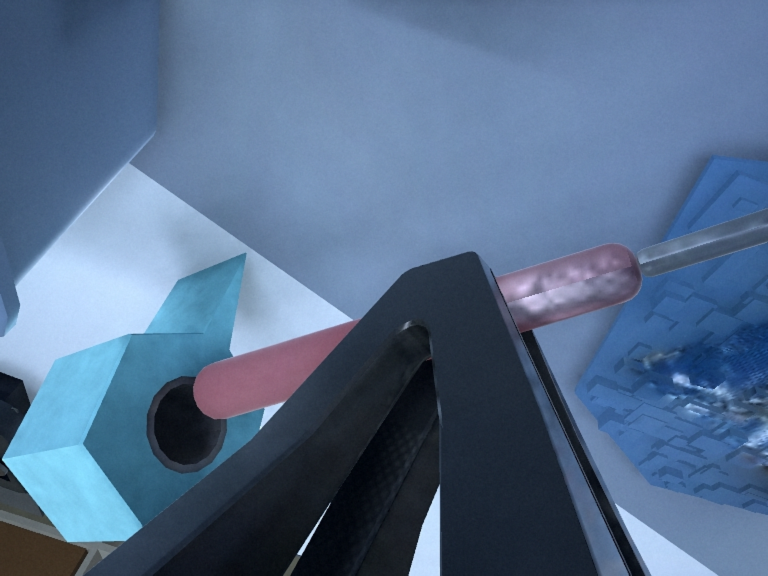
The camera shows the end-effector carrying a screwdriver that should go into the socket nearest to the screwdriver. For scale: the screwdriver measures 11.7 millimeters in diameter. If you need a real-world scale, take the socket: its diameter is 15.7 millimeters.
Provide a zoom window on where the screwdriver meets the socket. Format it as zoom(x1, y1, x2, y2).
zoom(90, 330, 310, 550)
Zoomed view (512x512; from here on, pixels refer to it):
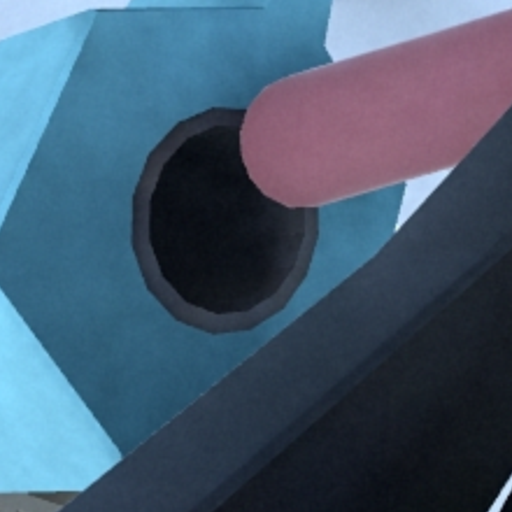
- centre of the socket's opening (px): (232, 217)
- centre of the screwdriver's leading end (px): (281, 147)
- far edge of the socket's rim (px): (304, 200)
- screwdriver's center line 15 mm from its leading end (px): (399, 110)
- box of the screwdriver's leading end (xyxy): [230, 88, 329, 208]
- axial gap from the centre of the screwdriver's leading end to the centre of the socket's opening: 1 mm
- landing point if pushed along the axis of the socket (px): (271, 149)
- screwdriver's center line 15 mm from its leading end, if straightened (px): (401, 120)
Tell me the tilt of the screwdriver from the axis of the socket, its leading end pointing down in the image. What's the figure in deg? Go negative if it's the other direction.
3
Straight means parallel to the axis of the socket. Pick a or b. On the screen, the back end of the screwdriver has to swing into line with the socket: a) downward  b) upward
a
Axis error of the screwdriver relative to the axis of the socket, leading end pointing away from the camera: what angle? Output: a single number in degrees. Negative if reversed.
0
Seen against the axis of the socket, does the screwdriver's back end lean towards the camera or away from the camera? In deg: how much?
0°
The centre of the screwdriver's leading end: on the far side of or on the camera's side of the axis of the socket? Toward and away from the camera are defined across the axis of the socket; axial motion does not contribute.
far side
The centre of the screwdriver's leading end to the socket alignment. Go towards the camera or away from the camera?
towards
